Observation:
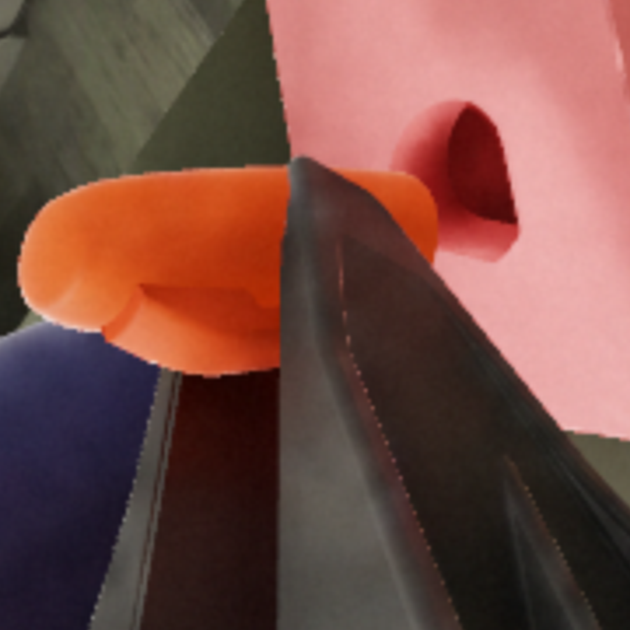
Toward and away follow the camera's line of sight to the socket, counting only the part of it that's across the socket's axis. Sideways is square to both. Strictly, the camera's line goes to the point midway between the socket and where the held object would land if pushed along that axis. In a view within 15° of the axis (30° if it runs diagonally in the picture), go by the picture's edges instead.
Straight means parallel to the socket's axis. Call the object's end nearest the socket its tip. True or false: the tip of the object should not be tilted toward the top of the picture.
False
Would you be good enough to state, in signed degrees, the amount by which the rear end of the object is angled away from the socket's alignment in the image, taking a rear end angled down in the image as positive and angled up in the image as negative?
-15°
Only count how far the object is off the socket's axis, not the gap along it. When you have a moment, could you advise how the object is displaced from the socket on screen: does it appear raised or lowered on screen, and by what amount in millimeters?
Lowered, 5.6 mm
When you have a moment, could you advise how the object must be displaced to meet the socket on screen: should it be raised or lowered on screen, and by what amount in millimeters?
Raised, 5.6 mm
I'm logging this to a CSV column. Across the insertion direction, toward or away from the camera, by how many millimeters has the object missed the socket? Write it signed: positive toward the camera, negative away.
1.8
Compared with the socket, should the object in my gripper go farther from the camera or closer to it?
It should go farther from the camera.
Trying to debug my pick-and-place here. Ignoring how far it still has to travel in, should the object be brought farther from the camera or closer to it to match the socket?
Farther
